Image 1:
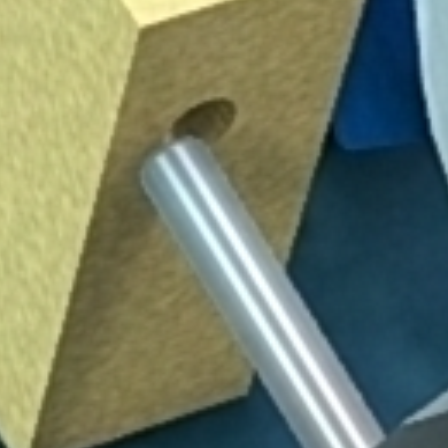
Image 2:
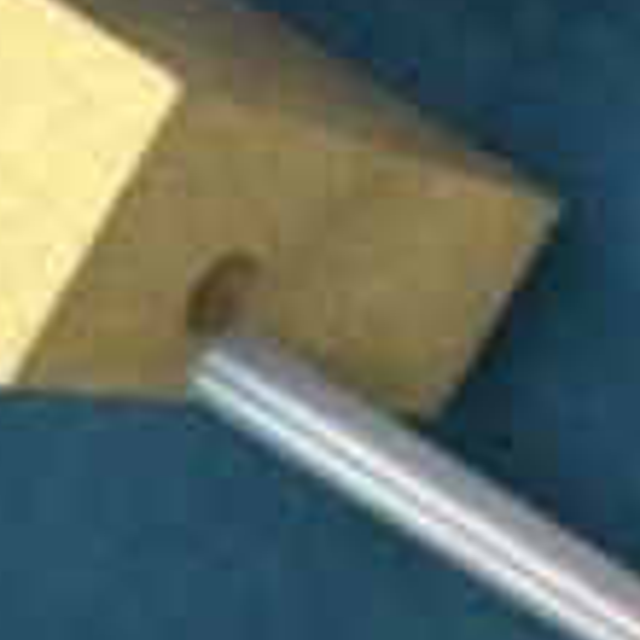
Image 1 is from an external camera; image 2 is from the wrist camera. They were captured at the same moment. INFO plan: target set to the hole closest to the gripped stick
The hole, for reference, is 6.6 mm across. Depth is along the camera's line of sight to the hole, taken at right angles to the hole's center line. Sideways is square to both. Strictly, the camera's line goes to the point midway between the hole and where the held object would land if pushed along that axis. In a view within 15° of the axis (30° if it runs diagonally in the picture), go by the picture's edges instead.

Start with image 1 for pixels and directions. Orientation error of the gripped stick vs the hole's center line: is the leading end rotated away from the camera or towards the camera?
towards
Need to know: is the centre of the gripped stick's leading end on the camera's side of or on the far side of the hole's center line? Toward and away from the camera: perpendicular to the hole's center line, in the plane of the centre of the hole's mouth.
camera's side
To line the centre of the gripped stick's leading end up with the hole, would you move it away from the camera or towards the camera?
away
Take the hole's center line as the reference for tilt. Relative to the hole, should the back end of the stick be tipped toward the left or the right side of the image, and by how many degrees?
Toward the right side, 2 degrees
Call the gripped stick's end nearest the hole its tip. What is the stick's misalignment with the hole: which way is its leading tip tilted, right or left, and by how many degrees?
Right, 2 degrees
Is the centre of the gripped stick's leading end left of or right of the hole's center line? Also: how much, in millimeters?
3 mm left
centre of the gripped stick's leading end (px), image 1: (169, 156)
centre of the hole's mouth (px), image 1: (199, 127)
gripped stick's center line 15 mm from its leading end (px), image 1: (259, 303)
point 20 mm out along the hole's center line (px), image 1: (324, 314)
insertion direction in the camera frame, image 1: [-0.44, -0.72, 0.54]
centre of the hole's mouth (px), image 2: (221, 291)
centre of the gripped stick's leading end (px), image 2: (211, 356)
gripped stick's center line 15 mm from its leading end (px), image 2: (396, 473)
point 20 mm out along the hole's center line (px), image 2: (461, 446)
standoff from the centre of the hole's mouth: 2 mm
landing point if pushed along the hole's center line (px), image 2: (188, 341)
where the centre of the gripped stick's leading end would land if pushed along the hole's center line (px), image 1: (157, 138)
